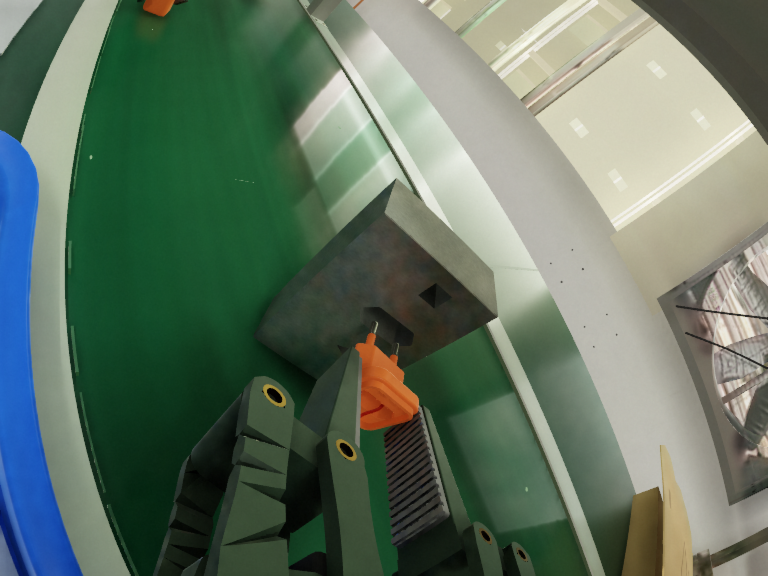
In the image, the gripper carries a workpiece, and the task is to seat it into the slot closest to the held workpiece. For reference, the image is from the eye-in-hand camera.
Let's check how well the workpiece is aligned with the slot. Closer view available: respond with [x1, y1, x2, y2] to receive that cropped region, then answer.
[290, 290, 470, 470]
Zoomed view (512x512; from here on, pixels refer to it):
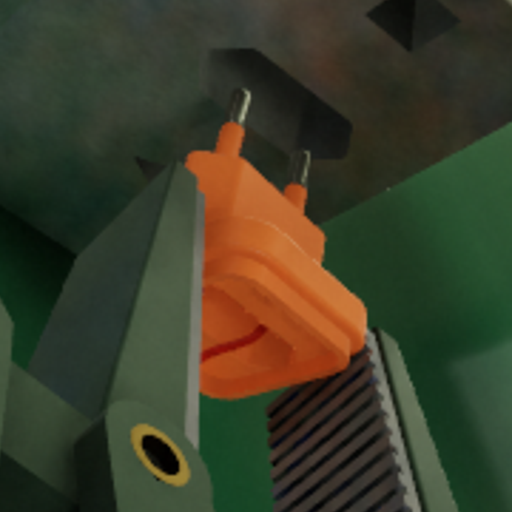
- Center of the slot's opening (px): (275, 106)
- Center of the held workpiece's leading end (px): (272, 124)
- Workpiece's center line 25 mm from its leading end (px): (249, 234)
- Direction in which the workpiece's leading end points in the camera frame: [0.15, -0.62, 0.77]
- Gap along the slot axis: 2.1 mm
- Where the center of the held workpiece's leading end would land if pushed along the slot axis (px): (274, 115)
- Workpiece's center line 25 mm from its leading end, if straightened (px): (247, 236)
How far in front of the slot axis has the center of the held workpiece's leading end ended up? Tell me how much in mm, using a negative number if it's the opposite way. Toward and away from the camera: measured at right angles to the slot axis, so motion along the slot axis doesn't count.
-2.4
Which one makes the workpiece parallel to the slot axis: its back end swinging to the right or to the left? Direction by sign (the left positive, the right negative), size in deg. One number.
0.6
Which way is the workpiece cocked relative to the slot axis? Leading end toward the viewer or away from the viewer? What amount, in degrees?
1.5 degrees away
